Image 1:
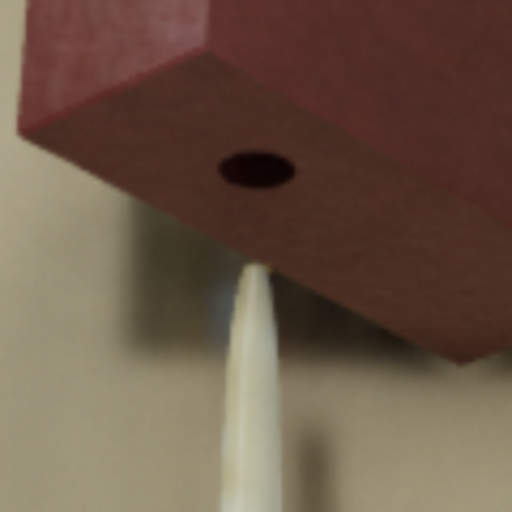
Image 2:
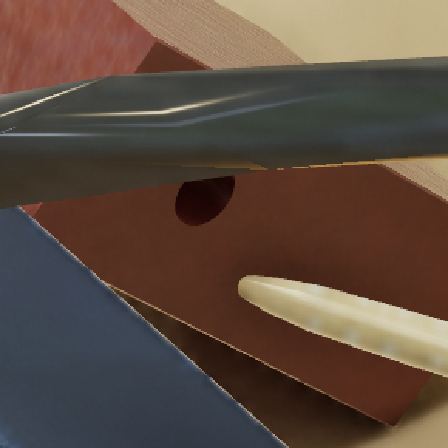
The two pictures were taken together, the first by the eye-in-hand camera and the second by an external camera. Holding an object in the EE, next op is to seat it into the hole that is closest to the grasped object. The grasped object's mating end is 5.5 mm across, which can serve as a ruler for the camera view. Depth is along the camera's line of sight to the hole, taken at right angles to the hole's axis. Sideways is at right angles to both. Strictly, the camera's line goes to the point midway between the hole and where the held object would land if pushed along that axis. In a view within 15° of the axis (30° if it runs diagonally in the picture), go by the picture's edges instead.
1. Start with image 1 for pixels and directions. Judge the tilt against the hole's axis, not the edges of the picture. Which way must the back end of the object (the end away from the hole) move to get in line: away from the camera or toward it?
Away from the camera
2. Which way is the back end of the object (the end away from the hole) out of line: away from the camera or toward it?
Toward it
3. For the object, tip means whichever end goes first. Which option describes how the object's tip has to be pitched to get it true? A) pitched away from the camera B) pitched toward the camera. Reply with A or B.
B
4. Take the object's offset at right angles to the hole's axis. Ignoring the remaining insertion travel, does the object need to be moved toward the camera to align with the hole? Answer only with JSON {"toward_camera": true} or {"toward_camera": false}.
{"toward_camera": true}
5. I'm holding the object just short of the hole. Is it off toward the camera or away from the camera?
It's off away from the camera.
